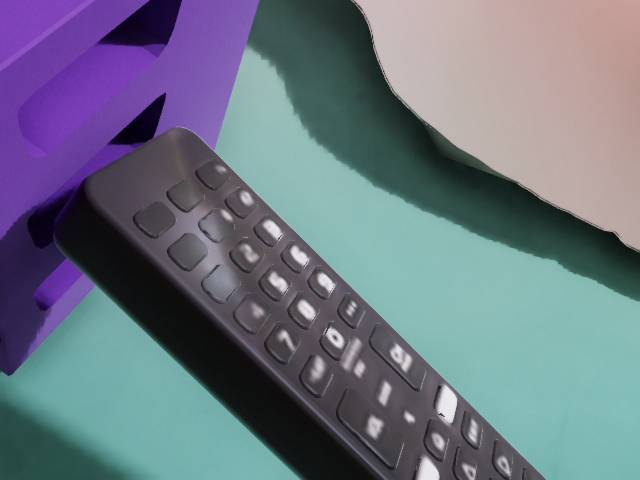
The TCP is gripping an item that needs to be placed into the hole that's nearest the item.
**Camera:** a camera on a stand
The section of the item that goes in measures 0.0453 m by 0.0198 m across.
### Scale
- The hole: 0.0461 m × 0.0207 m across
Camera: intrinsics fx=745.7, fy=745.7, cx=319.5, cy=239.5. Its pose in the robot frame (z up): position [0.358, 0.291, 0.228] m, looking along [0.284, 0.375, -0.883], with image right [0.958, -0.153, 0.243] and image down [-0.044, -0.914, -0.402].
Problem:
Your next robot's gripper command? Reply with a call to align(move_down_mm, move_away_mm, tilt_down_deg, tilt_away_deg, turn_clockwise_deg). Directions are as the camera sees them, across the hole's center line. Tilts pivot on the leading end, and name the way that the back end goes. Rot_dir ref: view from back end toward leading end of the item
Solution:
align(1.8, 10.3, -9, -8, -28)
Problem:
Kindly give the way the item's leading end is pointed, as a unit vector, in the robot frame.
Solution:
[-0.67, 0.72, 0.18]
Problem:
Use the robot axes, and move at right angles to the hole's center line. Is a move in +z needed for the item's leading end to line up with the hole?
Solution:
no
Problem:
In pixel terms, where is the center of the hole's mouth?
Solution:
(100, 173)
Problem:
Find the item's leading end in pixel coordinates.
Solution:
(113, 172)
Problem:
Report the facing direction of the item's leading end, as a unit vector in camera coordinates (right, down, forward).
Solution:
[-0.71, -0.70, -0.08]
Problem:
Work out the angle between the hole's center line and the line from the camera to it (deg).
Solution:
72
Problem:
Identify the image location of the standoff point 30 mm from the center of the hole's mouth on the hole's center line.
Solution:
(206, 249)
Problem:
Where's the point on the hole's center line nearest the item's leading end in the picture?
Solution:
(120, 187)
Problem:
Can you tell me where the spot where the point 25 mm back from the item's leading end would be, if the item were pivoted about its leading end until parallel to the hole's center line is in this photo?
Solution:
(207, 239)
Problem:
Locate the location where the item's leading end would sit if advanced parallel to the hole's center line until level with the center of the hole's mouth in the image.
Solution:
(92, 158)
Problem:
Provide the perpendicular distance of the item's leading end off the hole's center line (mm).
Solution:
10.5
